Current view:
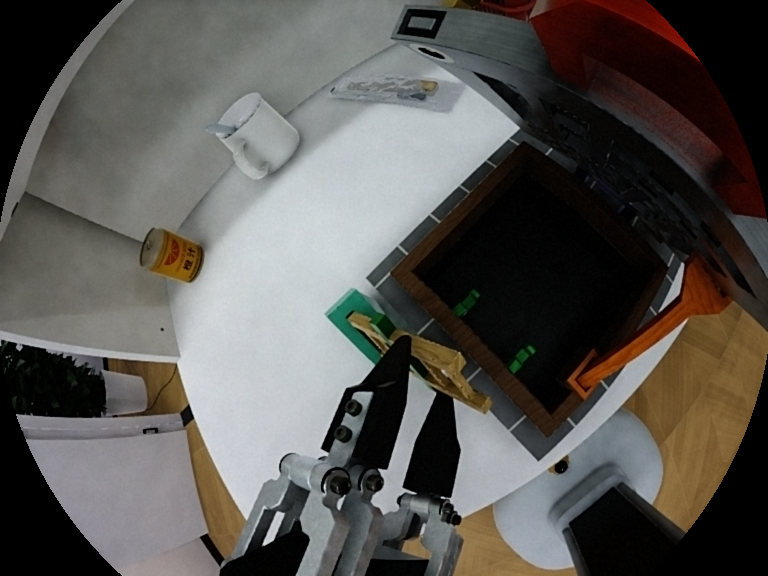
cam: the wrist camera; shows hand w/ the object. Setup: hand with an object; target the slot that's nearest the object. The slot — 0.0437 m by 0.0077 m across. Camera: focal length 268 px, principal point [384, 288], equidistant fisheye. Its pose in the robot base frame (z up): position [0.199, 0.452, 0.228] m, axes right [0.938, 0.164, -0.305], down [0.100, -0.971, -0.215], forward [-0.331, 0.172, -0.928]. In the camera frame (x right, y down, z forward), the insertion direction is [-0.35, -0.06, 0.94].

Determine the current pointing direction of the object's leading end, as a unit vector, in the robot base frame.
[-0.78, 0.15, -0.61]
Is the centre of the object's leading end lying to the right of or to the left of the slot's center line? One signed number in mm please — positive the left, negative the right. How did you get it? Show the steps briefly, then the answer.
Leading end at [370, 336], slot at [369, 334]
Gap along the axis ≈ 10.5 mm
Pushed straight in, it lands at [365, 333]
Its miss has a component of 4.0 px to the left
Scale that way ≈ 1.35 px/mm
Offset = 4.0 / 1.35 = 3.0 mm
Answer: 3.0
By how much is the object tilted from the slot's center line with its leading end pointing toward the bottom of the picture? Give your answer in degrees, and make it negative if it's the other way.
-2
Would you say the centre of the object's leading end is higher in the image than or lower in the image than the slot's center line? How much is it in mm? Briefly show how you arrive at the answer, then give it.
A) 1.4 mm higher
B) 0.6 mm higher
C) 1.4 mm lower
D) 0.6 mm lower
Leading end at [370, 336], slot at [369, 334]
Gap along the axis ≈ 10.5 mm
Pushed straight in, it lands at [365, 333]
Its miss has a component of 1.9 px toward the top of the picture
Scale that way ≈ 1.37 px/mm
Offset = 1.9 / 1.37 = 1.4 mm
Answer: A
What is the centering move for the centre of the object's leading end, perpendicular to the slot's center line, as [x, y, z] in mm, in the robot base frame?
[2.4, -0.6, -2.2]
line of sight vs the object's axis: 32°
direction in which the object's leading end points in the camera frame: [-0.52, -0.09, 0.85]
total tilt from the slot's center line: 11°
